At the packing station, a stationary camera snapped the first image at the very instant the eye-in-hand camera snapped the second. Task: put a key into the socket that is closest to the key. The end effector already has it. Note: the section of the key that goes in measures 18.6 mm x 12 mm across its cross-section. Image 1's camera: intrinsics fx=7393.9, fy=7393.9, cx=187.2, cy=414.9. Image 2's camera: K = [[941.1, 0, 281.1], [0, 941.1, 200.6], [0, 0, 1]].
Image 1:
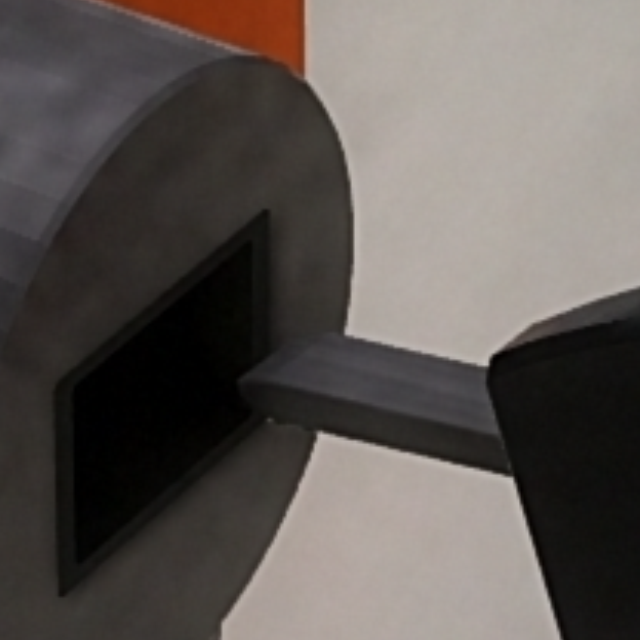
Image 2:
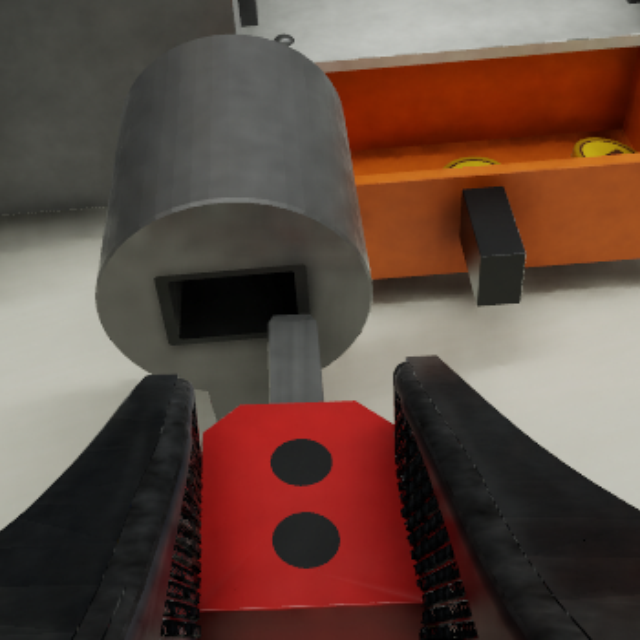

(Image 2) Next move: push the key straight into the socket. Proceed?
No. Swing the key's back end 8 degrees further from the camera, pivoting on its leading end. Turn it 3 degrees anticlockwise, as seen from its back end. Move the key 9.3 mm to the left and 1.5 mm nearer to the camera. Then guide it straight in.

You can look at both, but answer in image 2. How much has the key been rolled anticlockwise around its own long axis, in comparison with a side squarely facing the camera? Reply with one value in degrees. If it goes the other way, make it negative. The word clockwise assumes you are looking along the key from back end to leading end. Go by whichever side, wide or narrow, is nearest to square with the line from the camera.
-2

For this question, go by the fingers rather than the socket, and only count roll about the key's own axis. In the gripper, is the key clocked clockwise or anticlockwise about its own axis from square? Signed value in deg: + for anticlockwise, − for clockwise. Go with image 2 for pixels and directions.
-2
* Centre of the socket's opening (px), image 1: (164, 401)
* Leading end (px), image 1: (262, 367)
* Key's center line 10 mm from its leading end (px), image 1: (391, 397)
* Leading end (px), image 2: (291, 316)
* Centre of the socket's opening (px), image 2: (235, 306)
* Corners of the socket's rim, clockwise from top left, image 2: (167, 281), (294, 271), (299, 329), (179, 339)
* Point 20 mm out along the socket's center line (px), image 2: (236, 403)
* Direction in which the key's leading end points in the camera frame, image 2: [-0.03, -0.53, 0.85]
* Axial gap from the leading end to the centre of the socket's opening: 1.5 mm
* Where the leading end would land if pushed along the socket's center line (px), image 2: (291, 310)
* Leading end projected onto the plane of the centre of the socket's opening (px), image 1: (243, 360)
